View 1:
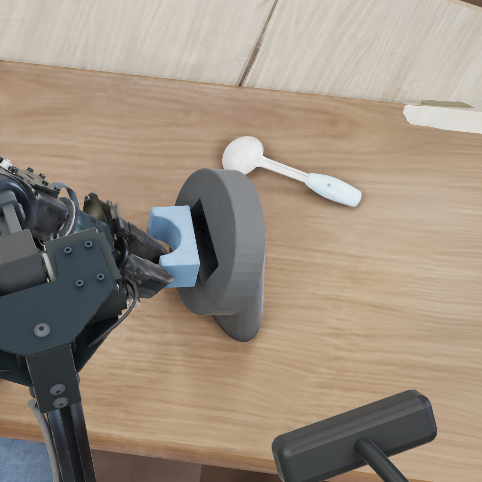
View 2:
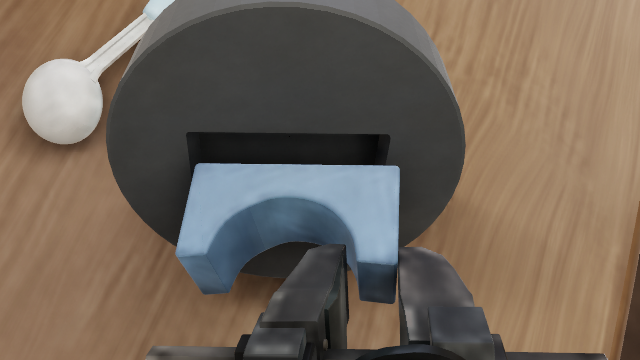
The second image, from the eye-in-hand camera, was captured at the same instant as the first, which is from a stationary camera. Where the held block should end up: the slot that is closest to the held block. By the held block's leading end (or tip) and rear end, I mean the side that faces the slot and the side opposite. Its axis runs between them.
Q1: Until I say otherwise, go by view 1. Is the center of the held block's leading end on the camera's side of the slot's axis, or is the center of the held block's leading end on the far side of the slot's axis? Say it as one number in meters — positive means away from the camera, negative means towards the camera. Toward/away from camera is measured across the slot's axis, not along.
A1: -0.0024
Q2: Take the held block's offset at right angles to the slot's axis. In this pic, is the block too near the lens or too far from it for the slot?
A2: Too near
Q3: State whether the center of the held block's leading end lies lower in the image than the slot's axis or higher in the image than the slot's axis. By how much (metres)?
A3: Lower, 0.0035 m
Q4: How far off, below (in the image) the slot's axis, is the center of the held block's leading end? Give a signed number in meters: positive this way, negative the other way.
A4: 0.0035
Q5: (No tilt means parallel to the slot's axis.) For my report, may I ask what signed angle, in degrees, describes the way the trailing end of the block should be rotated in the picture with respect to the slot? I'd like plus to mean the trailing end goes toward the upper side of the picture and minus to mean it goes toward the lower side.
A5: +2°
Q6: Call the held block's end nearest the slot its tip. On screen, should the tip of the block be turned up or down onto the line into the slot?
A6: down
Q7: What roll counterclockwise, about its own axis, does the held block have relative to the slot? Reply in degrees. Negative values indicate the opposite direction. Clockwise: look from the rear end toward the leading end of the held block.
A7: 8
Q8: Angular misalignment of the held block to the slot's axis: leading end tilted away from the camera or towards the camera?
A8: Towards
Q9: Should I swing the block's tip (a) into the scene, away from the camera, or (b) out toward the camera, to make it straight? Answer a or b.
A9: a
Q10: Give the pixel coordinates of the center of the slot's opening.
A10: x=201, y=241
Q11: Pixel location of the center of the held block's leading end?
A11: x=192, y=245
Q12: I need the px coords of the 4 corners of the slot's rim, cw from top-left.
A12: x=199, y=196, x=218, y=265, x=202, y=286, x=184, y=218
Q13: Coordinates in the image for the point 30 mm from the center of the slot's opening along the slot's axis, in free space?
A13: x=167, y=240
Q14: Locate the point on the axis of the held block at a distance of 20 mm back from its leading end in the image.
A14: x=167, y=245
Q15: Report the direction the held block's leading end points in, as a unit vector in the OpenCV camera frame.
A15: [0.97, -0.01, 0.22]
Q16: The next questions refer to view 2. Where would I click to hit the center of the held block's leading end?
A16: x=300, y=189
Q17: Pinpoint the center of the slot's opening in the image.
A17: x=287, y=171
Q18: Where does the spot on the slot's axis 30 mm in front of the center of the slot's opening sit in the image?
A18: x=284, y=239
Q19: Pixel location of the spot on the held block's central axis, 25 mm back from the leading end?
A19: x=289, y=261
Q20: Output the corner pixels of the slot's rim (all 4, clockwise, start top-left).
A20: x=181, y=131, x=390, y=134, x=380, y=205, x=195, y=203
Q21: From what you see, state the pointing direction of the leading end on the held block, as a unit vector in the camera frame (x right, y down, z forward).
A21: [0.11, -0.83, 0.55]
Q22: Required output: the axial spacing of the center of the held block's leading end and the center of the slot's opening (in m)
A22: 0.0091 m
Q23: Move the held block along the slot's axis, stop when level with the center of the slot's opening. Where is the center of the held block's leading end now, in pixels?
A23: x=300, y=170
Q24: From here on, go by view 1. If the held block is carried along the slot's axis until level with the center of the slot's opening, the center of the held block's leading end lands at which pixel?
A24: x=202, y=245
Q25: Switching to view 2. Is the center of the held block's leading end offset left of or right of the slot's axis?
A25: Right
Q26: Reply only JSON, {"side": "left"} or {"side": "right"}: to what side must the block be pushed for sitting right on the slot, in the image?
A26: {"side": "left"}
